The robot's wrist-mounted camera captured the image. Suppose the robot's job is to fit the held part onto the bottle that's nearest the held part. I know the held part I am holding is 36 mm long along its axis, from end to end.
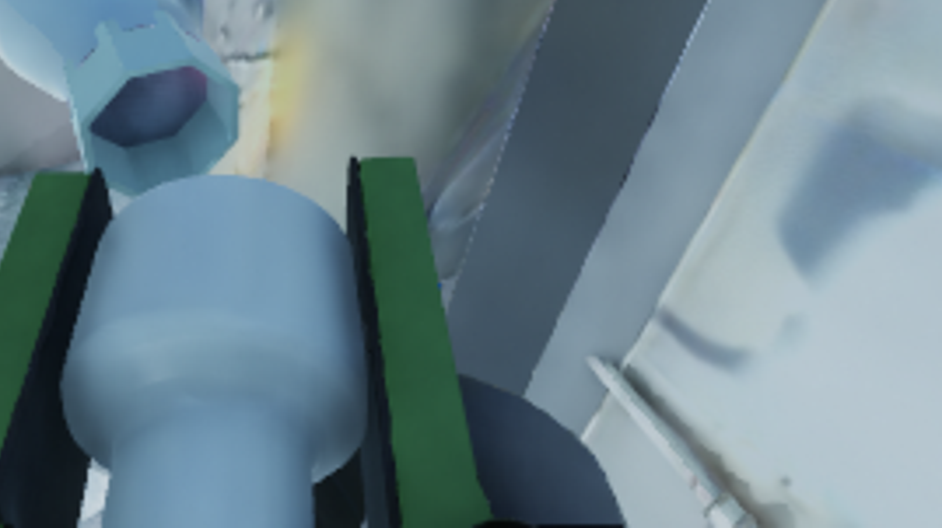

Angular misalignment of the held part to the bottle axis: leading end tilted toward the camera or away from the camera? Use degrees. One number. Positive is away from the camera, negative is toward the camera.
8.4
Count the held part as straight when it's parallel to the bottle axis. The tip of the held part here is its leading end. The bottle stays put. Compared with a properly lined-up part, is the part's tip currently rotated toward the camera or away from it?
The tip is rotated 8.4° away from the camera.
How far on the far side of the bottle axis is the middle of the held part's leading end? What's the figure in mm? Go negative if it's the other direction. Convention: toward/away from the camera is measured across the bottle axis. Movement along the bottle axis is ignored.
3.5
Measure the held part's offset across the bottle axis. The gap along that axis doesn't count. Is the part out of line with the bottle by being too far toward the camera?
No
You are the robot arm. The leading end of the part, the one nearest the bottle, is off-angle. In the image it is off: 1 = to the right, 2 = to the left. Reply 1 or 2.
1
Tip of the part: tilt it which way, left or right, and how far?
23.3° to the left
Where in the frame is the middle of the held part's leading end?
[226, 265]
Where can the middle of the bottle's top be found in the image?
[165, 132]
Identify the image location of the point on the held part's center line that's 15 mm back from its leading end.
[218, 373]
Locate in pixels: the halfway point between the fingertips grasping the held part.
[229, 223]
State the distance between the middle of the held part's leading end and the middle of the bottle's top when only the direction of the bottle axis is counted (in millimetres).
26.7
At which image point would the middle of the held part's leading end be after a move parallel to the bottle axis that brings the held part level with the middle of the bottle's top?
[170, 147]
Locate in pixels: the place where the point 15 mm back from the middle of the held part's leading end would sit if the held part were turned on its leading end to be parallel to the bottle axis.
[273, 364]
